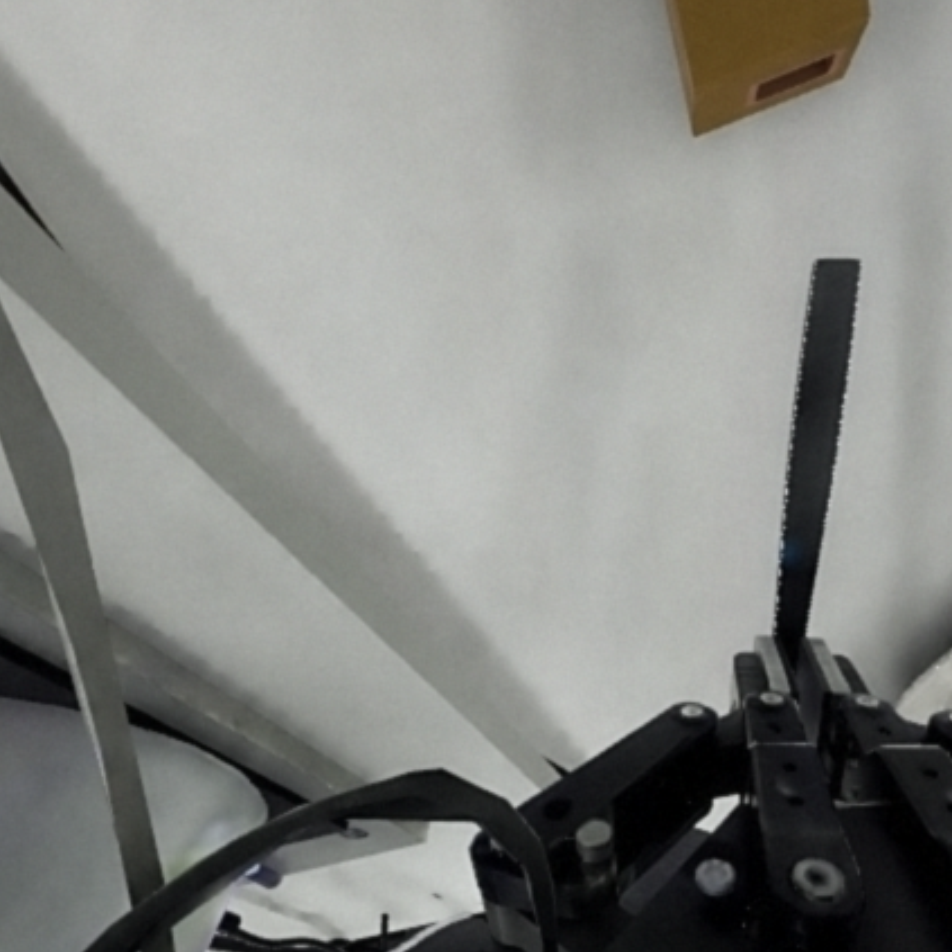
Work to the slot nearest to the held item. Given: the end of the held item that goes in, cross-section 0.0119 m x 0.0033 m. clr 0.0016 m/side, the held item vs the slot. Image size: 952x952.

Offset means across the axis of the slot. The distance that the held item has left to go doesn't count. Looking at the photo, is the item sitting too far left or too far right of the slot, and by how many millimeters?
Too far right, 3.4 mm

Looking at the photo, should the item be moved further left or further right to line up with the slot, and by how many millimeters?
Further left, 3.4 mm

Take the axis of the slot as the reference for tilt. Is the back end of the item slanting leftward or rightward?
It slants leftward.

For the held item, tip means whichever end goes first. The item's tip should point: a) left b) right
a

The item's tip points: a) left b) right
b
